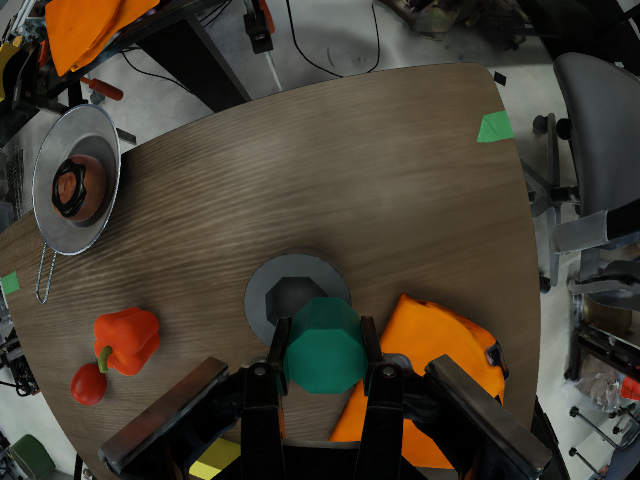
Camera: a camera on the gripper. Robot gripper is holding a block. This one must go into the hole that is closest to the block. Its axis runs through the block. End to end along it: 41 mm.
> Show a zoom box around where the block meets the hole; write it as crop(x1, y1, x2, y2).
crop(250, 200, 470, 420)
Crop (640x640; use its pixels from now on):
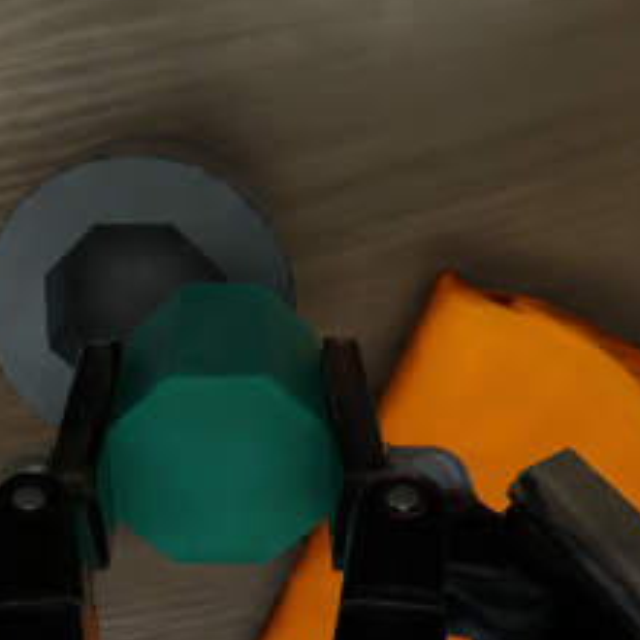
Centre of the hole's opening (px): (135, 312)
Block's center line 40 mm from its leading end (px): (219, 476)
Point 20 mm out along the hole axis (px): (125, 346)
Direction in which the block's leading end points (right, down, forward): [0.04, -0.16, 0.99]
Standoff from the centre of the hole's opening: 5.1 mm
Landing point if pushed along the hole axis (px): (224, 357)
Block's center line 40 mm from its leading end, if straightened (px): (226, 459)
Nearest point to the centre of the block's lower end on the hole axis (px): (133, 320)

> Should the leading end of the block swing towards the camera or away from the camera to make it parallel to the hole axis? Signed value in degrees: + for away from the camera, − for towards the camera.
5

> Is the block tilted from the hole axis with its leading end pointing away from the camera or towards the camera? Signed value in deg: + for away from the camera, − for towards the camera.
-5

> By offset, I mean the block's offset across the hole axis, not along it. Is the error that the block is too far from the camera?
Yes

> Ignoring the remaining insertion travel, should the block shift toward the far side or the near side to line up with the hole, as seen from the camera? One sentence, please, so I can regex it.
It should shift toward the near side.

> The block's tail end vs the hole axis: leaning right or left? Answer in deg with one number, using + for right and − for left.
-1

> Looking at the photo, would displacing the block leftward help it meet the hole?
Yes

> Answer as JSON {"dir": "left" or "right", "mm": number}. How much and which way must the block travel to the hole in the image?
{"dir": "left", "mm": 19.2}
